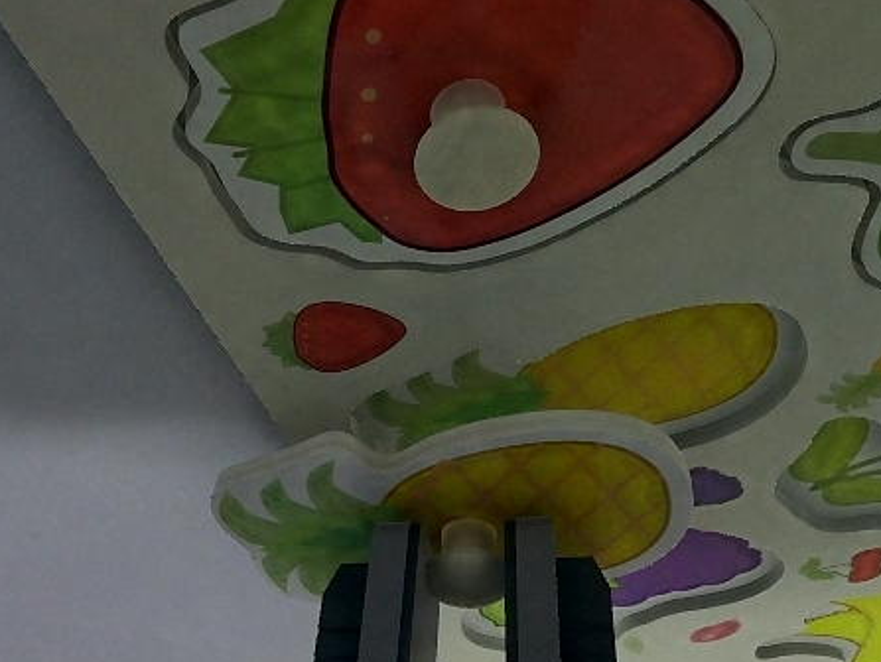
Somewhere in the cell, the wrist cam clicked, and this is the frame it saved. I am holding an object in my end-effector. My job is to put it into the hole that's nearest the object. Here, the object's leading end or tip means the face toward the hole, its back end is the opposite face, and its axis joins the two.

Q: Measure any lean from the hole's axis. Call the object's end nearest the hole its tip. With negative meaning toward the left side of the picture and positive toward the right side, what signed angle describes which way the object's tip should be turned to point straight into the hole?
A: -7°
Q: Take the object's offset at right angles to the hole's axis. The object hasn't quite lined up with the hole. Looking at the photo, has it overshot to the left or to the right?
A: It has overshot to the left.
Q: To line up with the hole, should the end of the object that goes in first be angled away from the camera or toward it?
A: toward
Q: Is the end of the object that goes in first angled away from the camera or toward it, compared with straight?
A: away
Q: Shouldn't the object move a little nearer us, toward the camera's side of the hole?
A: No
